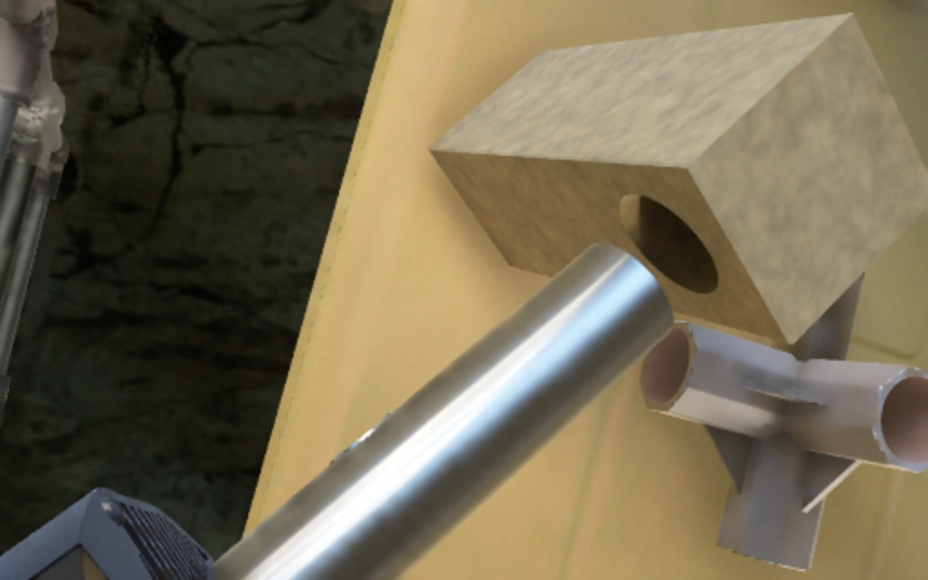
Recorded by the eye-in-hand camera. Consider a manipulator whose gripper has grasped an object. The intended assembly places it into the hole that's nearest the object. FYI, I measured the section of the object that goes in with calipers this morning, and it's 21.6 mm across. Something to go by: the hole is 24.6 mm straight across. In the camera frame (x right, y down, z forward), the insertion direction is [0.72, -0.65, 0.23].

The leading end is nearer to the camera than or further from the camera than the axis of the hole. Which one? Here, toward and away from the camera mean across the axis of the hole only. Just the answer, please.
Nearer
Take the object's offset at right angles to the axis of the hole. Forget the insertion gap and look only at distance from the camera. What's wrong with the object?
Too close to the camera.
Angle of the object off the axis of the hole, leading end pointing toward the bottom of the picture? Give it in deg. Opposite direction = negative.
2
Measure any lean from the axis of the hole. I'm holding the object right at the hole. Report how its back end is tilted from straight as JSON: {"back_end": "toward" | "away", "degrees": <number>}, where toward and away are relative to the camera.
{"back_end": "toward", "degrees": 6}
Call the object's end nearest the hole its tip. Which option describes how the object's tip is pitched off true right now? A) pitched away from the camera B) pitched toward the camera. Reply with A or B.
A
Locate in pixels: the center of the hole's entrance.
(667, 244)
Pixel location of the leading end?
(629, 288)
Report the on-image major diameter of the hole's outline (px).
130
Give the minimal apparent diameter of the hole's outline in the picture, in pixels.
53
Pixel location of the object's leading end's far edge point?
(611, 305)
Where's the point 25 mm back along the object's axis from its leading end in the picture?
(533, 373)
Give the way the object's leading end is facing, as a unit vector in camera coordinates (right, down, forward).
[0.73, -0.60, 0.32]
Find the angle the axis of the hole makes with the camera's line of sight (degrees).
66
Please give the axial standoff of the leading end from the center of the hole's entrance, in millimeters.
12.7
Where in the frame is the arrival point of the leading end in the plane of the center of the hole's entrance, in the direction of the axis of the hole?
(676, 245)
